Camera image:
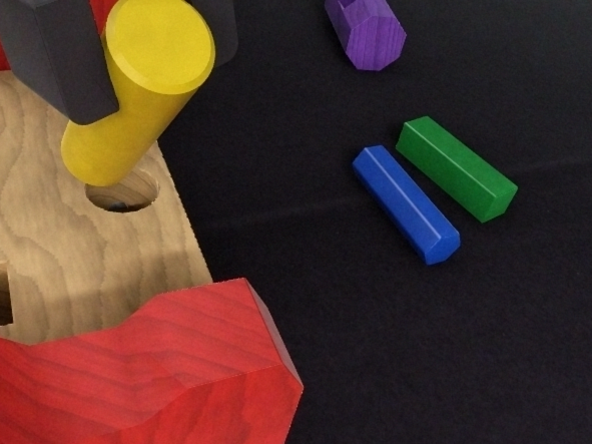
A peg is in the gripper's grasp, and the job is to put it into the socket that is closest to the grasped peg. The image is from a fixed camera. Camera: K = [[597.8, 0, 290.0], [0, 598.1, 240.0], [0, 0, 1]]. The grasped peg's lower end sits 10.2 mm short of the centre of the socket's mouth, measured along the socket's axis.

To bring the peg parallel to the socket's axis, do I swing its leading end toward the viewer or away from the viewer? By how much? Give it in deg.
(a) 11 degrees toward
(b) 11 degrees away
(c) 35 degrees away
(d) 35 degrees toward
d
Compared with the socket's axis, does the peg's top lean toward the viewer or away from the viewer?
toward
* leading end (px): (98, 152)
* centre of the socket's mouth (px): (122, 187)
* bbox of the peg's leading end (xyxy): [60, 118, 134, 187]
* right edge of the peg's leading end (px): (134, 154)
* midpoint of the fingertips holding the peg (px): (130, 67)
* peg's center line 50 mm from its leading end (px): (157, 51)
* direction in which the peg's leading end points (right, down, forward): [-0.45, 0.17, 0.88]
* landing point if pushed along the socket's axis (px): (100, 188)
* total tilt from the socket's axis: 36 degrees
